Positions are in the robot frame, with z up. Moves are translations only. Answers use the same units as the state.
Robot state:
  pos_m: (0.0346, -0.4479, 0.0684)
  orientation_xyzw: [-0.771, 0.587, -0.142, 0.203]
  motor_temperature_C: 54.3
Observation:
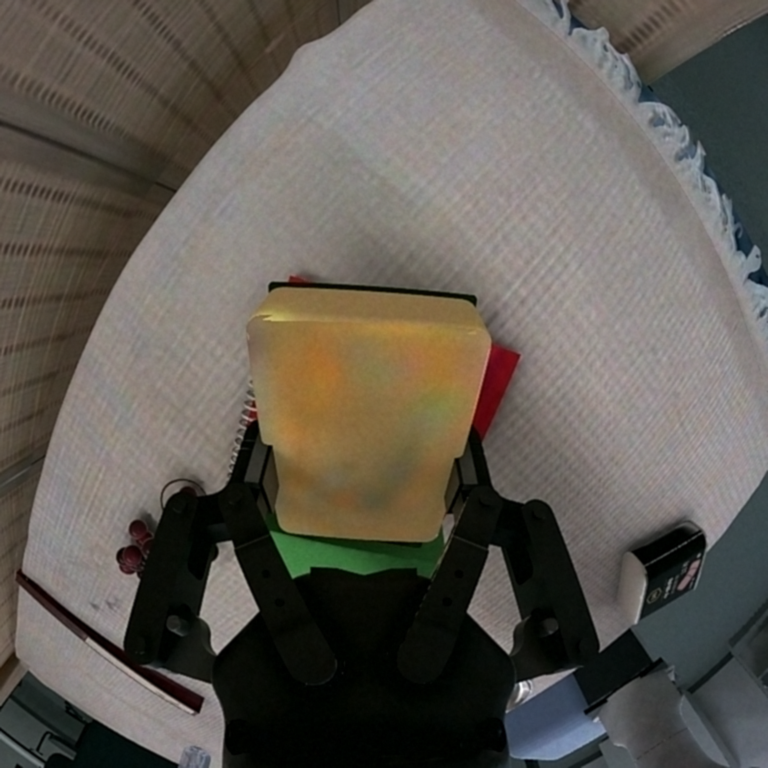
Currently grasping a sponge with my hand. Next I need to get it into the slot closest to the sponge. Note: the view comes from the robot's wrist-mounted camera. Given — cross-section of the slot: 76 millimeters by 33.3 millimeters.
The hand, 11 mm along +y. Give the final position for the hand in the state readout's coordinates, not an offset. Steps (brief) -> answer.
Now at (0.0346, -0.4479, 0.0684)
Move by (0.0000, 0.0110, 0.0000)
x: 0.0346 + 0.0000 = 0.0346
y: -0.4479 + 0.0110 = -0.4369
z: 0.0684 + 0.0000 = 0.0684
Answer: (0.0346, -0.4369, 0.0684)
